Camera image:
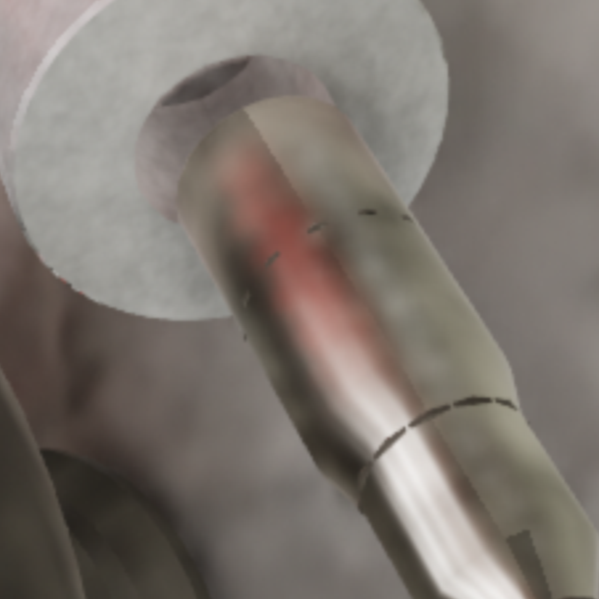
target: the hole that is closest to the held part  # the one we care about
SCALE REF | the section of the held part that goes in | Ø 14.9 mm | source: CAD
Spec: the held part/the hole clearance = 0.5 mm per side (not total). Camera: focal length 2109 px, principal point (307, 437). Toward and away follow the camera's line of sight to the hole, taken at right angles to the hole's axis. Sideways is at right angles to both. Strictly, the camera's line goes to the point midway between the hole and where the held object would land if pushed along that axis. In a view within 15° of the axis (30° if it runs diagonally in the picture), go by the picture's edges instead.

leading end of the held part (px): (262, 167)
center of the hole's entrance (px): (236, 145)
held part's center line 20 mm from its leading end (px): (376, 355)
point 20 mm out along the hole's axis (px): (322, 316)
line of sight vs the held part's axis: 49.0°
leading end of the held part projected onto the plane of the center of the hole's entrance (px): (256, 155)
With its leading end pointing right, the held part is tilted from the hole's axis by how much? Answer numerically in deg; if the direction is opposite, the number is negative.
-3.1
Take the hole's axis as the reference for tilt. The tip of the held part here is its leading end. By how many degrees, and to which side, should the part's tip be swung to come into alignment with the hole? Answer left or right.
3.1 degrees, right
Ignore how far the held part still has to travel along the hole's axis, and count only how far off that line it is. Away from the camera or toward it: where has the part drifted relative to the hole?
Away from it
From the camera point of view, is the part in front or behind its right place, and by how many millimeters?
Behind, 1.7 mm
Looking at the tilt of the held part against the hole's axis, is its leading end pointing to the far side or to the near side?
near side
